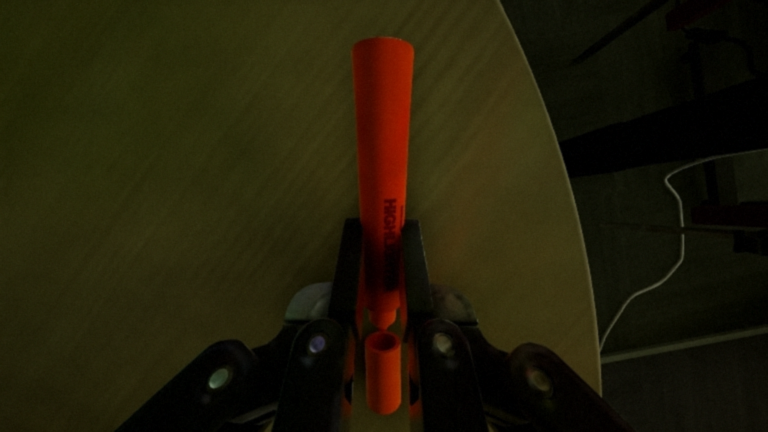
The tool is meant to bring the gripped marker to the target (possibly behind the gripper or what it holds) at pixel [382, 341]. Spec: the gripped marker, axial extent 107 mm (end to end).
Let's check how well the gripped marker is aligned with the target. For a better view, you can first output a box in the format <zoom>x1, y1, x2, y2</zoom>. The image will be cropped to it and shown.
<zoom>340, 250, 480, 390</zoom>
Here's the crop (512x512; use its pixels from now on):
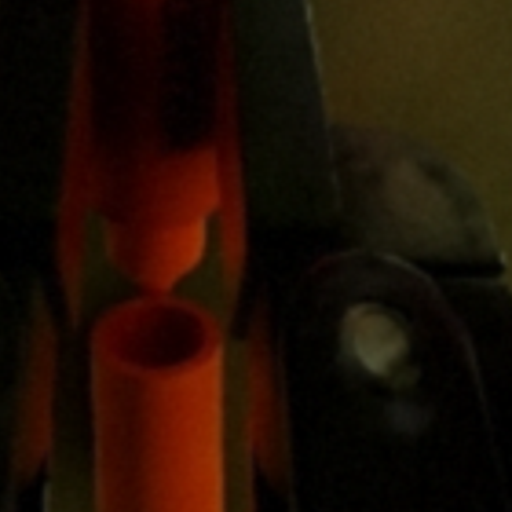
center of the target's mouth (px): (155, 334)
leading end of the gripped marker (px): (154, 301)
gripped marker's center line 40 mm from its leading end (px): (154, 9)
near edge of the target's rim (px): (156, 367)
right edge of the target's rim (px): (205, 332)
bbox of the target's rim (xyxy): [106, 304, 205, 367]
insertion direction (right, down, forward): [0.02, 1.00, 0.07]
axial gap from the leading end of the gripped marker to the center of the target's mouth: 4.0 mm
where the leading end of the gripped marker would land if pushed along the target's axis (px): (155, 332)
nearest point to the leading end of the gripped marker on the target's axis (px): (155, 303)
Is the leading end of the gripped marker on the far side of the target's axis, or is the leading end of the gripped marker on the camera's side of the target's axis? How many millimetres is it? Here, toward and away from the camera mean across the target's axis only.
far side, 0.4 mm
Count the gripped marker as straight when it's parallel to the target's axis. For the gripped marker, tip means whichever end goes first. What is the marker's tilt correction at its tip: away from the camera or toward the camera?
The tip needs 15° toward the camera.
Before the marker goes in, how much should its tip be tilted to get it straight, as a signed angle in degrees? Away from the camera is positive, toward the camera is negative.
-15°
